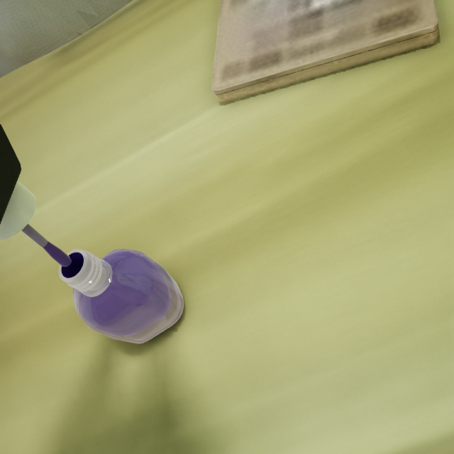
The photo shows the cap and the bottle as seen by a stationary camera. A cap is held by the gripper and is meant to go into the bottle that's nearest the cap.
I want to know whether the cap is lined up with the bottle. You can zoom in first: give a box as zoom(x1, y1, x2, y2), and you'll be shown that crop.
zoom(0, 160, 130, 290)
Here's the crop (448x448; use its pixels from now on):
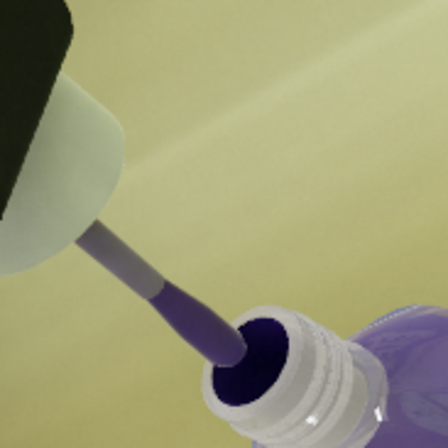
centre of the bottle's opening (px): [249, 360]
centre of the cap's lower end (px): [233, 354]
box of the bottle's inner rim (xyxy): [211, 317, 287, 404]
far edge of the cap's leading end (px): [220, 347]
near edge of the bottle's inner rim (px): [277, 376]
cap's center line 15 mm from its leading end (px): [134, 271]
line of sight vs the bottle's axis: 48 degrees
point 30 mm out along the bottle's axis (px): [9, 224]
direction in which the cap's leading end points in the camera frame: [0.34, 0.55, 0.76]
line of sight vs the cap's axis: 49 degrees
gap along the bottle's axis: 2.1 mm
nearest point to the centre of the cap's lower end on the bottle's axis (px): [234, 352]
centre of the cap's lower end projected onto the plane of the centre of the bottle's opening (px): [248, 362]
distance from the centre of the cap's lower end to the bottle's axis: 0.2 mm
